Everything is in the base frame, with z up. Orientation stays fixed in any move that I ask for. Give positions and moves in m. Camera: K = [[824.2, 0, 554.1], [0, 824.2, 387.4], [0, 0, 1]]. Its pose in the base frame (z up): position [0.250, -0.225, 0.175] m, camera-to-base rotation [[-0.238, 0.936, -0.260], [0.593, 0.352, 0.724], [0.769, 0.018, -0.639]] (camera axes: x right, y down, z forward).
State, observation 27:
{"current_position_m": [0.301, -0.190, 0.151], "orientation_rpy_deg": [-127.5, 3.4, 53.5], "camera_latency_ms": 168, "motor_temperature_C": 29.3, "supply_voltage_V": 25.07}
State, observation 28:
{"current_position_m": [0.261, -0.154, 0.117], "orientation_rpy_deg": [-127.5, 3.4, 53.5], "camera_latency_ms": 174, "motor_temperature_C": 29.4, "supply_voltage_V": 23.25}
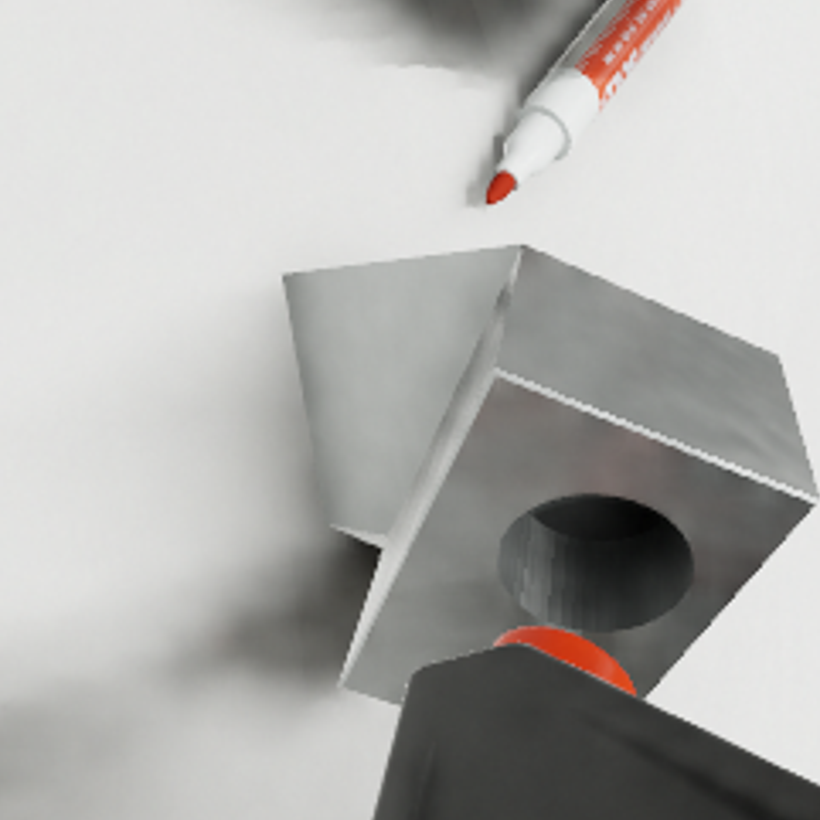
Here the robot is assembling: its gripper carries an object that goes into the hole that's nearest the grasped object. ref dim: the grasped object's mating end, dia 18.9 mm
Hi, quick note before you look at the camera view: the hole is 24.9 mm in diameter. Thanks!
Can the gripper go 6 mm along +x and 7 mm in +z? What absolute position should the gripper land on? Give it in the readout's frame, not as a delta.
[0.267, -0.154, 0.124]
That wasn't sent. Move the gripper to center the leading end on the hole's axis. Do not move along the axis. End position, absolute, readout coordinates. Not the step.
[0.261, -0.151, 0.119]
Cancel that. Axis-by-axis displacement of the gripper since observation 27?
[-0.040, 0.036, -0.034]
